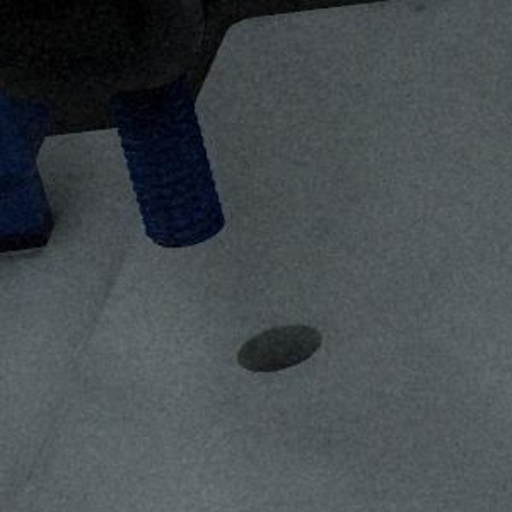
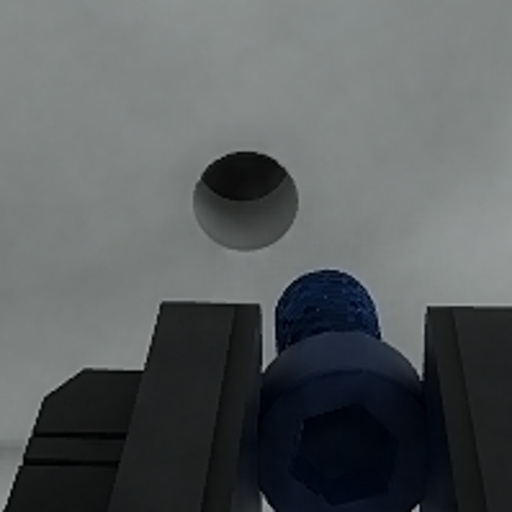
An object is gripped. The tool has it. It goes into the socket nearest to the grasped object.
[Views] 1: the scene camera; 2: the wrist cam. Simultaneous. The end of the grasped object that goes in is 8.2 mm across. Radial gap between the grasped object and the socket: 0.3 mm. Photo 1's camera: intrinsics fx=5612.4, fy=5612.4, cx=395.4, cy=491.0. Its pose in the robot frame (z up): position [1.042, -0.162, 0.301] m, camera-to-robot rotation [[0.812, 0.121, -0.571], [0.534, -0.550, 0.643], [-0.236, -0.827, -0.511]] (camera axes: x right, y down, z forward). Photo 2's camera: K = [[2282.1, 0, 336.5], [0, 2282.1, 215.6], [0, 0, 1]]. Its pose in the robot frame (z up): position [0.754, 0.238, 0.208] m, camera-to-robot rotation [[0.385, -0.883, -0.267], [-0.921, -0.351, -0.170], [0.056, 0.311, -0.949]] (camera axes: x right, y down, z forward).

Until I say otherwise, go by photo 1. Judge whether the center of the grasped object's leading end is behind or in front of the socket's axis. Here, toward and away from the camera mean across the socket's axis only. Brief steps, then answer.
Photo 1: leading end at (186, 228), socket at (279, 347)
Photo 2: leading end at (325, 317), socket at (245, 202)
Let g be the gap along the axis, d the offset away from photo 1's camera, and s the offset to the right in photo 1
s ≈ -5.7 mm
In photo 1 it looks 14.1 mm out along the axis: 0.87 g + 0.48 d = 14.1
In photo 2 it looks 5.8 mm across the axis (right is positive): -0.95 d - 0.3 s = 5.8
Solving: g = 18.6 mm, d = -4.3 mm
Answer: In front
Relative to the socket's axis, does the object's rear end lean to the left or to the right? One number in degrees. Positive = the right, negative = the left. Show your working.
Leading end at (186, 228)
10 mm back along its center line: (161, 143)
If it were straight, that would be at (160, 143)
The difference has a component of 1.1 px to the right
At about 9.99 px/mm, that's 1.1 / 9.99 = 0.1 mm
Its rear end leans asin(0.1 / 10) = 1° that way, so its leading end points to the left
Answer: +1
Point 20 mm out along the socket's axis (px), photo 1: (230, 181)
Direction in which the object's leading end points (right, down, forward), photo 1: [0.23, 0.83, 0.51]
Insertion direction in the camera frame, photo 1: [0.24, 0.83, 0.51]
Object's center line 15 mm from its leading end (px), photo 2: (335, 388)
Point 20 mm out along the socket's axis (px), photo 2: (250, 280)
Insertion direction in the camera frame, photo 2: [-0.06, -0.31, 0.95]
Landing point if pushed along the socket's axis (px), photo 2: (314, 242)
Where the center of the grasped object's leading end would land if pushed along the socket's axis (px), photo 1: (232, 382)
